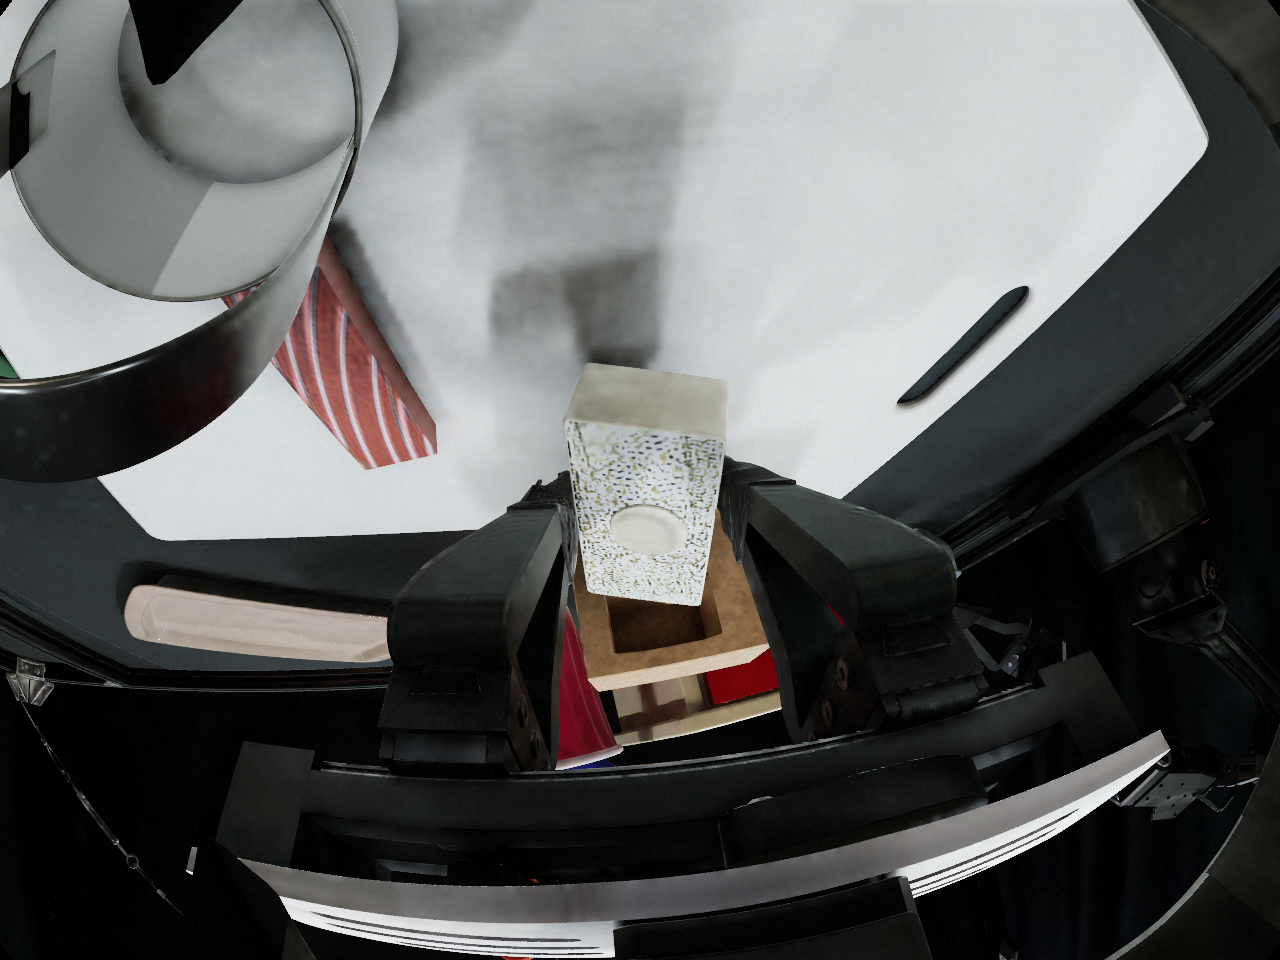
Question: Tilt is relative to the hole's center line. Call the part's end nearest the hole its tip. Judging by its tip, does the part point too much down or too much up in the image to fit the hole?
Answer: down
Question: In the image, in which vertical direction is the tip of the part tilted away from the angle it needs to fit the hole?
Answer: Down
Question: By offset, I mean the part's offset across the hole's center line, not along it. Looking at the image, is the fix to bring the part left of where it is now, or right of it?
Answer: The fix is to bring it right.
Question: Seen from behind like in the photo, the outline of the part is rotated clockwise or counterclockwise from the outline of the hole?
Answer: clockwise
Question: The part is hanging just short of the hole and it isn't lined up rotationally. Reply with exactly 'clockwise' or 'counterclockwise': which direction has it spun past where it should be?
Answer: clockwise
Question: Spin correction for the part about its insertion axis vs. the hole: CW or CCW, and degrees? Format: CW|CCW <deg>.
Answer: CCW 19
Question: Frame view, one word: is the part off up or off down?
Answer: up
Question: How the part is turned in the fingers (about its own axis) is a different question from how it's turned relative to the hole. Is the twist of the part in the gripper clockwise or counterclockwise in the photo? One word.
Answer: clockwise
